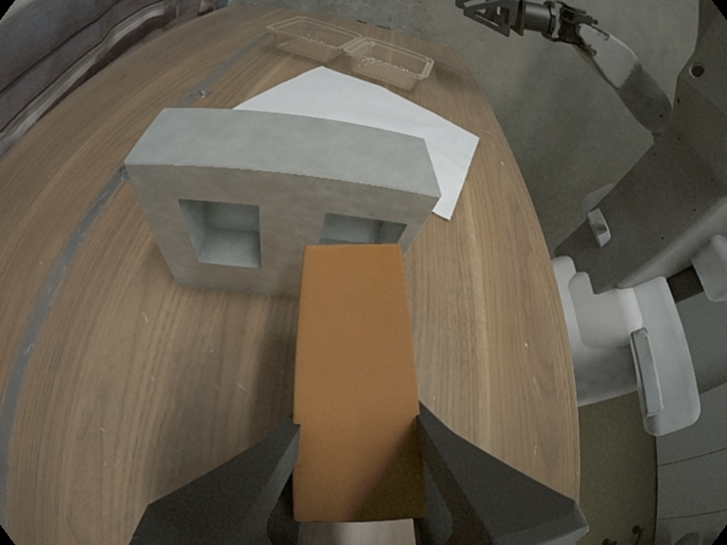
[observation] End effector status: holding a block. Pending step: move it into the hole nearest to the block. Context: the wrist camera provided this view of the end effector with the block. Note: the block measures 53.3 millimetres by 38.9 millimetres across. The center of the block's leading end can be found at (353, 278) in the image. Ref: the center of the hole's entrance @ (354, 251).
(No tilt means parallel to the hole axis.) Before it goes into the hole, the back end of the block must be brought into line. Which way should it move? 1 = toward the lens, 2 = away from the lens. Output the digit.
2
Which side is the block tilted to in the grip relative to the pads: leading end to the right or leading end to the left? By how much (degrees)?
2° left
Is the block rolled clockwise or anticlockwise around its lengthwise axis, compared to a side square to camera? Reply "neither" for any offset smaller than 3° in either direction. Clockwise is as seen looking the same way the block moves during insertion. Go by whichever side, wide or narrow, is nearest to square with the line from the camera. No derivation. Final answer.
neither
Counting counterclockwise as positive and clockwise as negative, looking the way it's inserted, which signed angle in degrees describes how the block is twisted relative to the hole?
14°
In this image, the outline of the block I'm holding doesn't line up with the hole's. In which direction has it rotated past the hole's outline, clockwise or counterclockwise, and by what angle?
Counterclockwise, 14°.
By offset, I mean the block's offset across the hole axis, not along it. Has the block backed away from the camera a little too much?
No
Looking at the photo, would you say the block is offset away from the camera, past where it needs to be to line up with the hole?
No
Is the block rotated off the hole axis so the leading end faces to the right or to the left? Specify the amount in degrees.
0°
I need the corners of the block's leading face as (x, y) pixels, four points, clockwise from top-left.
(303, 244), (400, 241), (389, 304), (318, 306)
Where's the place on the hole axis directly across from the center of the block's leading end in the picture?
(356, 287)
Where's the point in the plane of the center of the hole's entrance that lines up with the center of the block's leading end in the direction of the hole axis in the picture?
(352, 240)
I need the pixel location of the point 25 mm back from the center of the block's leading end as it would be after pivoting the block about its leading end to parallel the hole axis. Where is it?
(354, 329)
